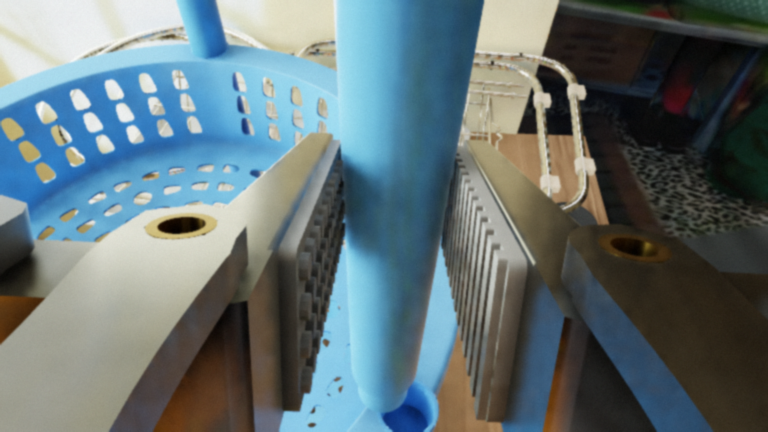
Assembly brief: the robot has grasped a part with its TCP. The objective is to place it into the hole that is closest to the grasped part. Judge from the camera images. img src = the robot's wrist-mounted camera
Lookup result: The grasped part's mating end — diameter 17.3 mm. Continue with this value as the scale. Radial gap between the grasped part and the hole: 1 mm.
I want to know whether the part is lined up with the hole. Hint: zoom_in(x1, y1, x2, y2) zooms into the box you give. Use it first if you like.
zoom_in(320, 272, 480, 432)
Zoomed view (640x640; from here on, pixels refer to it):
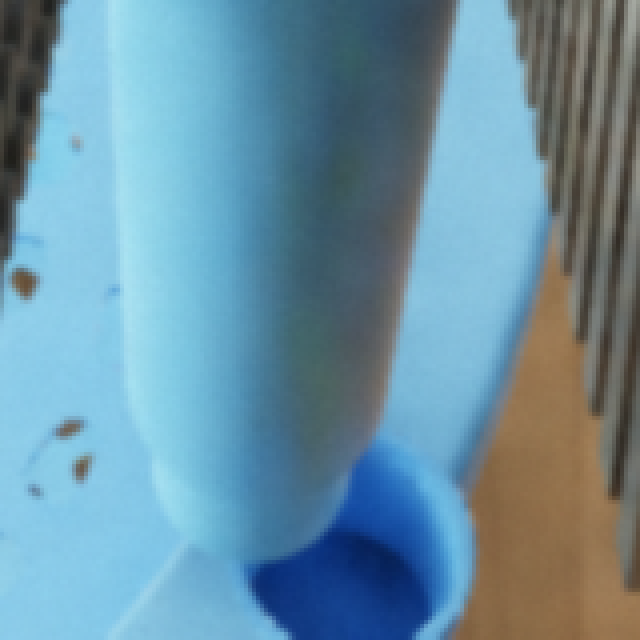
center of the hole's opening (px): [350, 543]
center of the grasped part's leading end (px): [251, 467]
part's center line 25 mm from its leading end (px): [259, 341]
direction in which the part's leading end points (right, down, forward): [-0.03, 0.65, 0.76]
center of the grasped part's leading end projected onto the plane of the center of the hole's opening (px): [250, 503]
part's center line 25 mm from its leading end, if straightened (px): [255, 356]

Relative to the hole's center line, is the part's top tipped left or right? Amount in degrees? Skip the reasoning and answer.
0.5° right

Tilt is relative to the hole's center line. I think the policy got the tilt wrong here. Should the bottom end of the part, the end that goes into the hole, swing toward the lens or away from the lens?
away

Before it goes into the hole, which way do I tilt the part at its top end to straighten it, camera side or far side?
Camera side

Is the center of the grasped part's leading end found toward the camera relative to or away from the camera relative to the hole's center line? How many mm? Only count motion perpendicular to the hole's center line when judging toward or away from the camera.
2.5 mm away

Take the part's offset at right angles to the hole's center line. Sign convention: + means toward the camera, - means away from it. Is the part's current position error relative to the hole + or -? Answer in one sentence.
The error is -.
